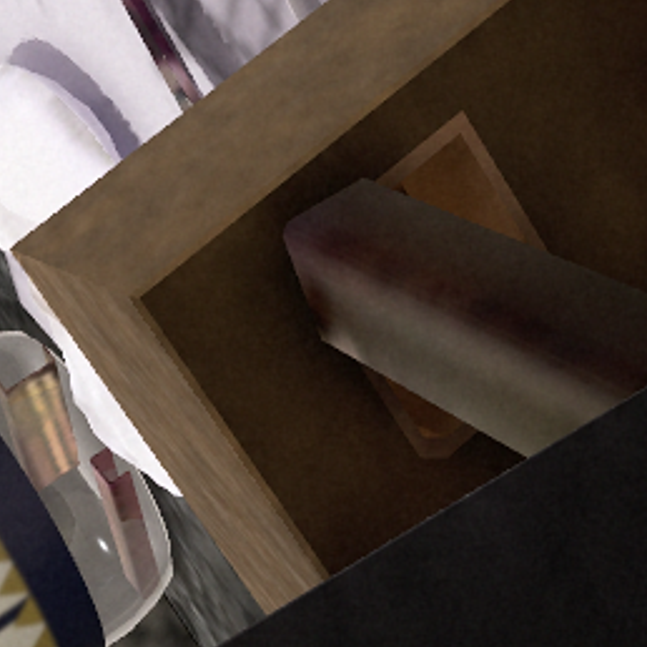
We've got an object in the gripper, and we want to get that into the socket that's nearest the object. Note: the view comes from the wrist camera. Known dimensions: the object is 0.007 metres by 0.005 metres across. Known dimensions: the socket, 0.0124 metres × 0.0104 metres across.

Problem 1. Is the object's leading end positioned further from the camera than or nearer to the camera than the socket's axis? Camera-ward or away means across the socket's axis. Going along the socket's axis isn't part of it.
Nearer
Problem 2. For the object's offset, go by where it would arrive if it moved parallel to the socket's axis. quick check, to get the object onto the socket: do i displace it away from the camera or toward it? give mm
away from the camera, 6.7 mm
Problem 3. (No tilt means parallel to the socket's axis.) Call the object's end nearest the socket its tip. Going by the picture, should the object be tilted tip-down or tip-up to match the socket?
tip-down
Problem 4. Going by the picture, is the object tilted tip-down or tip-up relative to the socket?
tip-up
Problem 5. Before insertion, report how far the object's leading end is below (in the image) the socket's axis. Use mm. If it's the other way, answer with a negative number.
-0.1
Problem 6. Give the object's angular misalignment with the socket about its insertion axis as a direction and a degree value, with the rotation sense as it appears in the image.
clockwise 9 deg
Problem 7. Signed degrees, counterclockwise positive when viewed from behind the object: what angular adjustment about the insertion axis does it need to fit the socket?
+9
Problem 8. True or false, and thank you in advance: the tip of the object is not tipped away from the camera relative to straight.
True
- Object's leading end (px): (344, 263)
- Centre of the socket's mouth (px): (446, 292)
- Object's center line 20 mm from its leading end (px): (612, 395)
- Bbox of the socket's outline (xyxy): [306, 132, 577, 450]
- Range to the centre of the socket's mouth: 9.5 cm
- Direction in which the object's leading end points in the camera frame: [-0.41, -0.20, 0.89]
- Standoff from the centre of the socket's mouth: 1.3 mm
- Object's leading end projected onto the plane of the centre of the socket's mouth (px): (331, 260)
